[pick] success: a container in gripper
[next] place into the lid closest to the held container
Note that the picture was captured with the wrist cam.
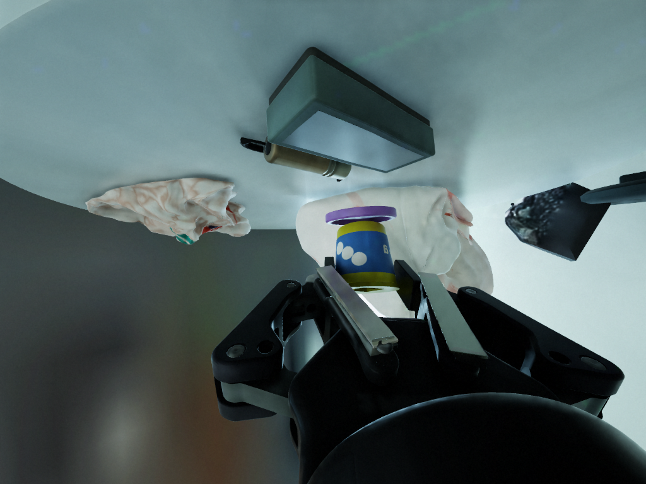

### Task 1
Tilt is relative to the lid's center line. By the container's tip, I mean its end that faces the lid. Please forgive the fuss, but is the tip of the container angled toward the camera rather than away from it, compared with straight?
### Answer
No
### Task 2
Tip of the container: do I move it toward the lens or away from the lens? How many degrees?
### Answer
Toward the lens, 17.6°
